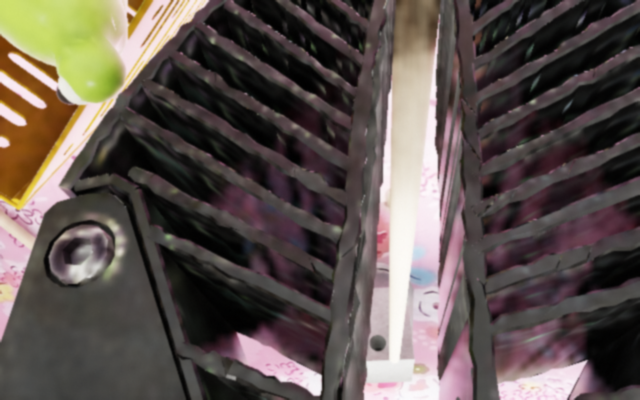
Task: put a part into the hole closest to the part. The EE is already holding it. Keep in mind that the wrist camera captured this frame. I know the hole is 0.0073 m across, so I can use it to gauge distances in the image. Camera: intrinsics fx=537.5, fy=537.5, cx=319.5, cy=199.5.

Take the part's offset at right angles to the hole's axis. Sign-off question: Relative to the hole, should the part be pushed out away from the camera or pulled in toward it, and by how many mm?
Out away from the camera, 7.9 mm
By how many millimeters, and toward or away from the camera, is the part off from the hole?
7.9 mm toward the camera.
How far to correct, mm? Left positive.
7.0 mm
